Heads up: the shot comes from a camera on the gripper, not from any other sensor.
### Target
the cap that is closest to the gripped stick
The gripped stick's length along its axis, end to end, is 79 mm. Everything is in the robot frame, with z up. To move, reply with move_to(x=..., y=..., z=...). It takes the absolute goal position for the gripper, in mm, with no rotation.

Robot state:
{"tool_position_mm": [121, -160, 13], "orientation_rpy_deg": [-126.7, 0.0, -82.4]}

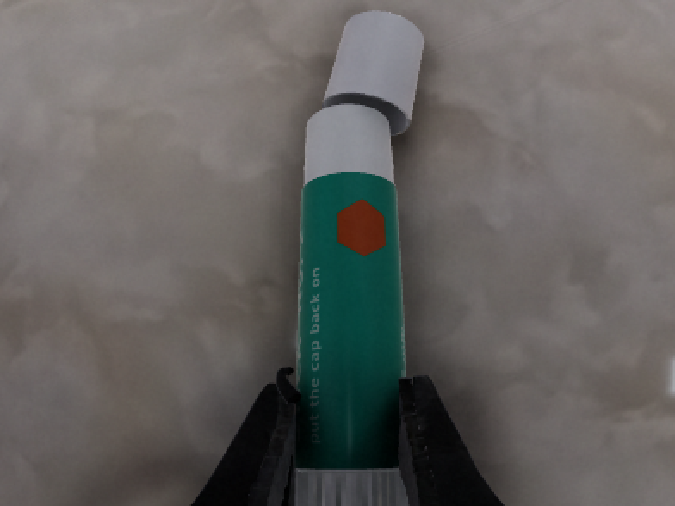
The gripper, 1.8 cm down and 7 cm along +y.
move_to(x=121, y=-90, z=-5)
